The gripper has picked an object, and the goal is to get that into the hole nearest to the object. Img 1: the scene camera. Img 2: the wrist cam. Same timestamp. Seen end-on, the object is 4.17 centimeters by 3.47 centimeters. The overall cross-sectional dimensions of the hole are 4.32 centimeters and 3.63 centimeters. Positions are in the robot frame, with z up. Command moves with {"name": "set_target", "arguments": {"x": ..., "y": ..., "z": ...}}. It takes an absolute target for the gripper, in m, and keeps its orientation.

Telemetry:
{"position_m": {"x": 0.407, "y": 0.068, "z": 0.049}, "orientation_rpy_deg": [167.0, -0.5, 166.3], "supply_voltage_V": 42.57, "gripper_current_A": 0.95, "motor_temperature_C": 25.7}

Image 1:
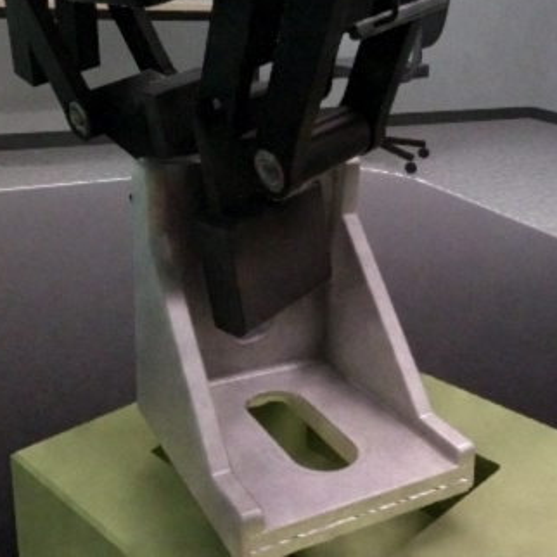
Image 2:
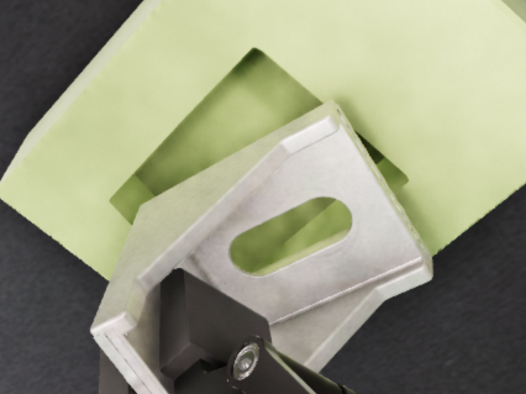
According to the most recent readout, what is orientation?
[167.0, -0.5, 166.3]
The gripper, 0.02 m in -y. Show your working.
Now at {"x": 0.407, "y": 0.068, "z": 0.049}
Move by {"x": 0.000, "y": -0.020, "z": 0.000}
x: 0.407 + 0.000 = 0.407
y: 0.068 - 0.020 = 0.048
z: 0.049 + 0.000 = 0.049
Answer: {"name": "set_target", "arguments": {"x": 0.407, "y": 0.048, "z": 0.049}}
